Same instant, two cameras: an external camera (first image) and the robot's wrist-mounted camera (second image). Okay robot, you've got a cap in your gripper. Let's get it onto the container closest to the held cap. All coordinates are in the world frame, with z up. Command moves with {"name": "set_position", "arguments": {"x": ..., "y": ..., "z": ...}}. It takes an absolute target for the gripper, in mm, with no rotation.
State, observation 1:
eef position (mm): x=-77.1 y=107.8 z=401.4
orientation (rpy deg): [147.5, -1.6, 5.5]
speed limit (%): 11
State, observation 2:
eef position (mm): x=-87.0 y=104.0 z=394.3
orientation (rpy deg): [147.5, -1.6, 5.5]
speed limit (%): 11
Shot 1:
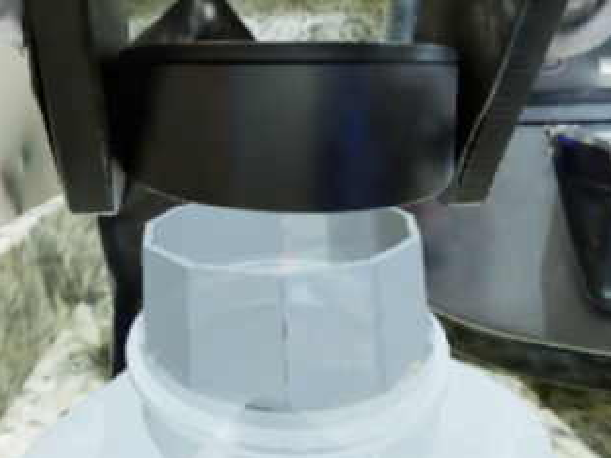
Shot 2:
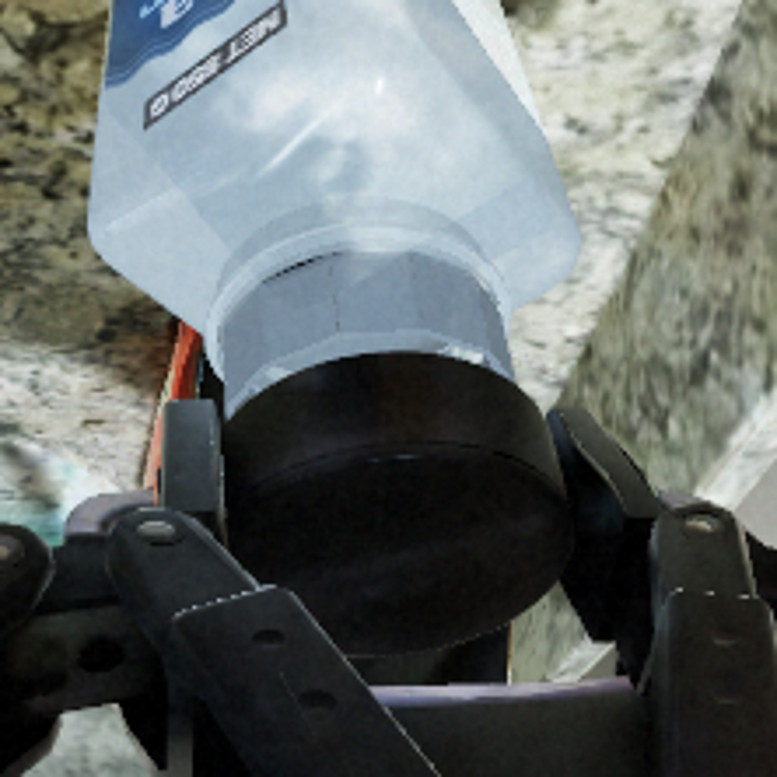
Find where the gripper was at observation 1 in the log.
x=-77.1 y=107.8 z=401.4
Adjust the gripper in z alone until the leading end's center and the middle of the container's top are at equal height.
{"name": "set_position", "arguments": {"x": -87.0, "y": 104.0, "z": 382.4}}
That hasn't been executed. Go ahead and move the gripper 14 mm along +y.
{"name": "set_position", "arguments": {"x": -87.0, "y": 118.0, "z": 394.3}}
